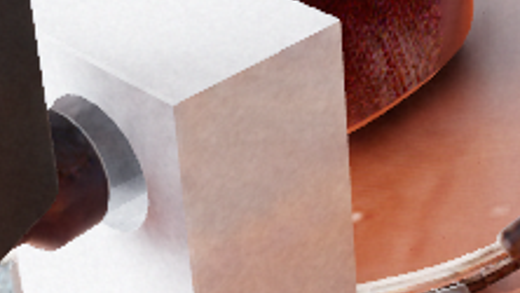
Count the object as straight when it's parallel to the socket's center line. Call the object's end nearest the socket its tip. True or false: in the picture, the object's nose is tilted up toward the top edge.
True
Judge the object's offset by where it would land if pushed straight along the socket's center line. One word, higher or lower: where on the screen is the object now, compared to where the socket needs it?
higher
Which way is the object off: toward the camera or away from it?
Toward the camera, 1.0 mm.
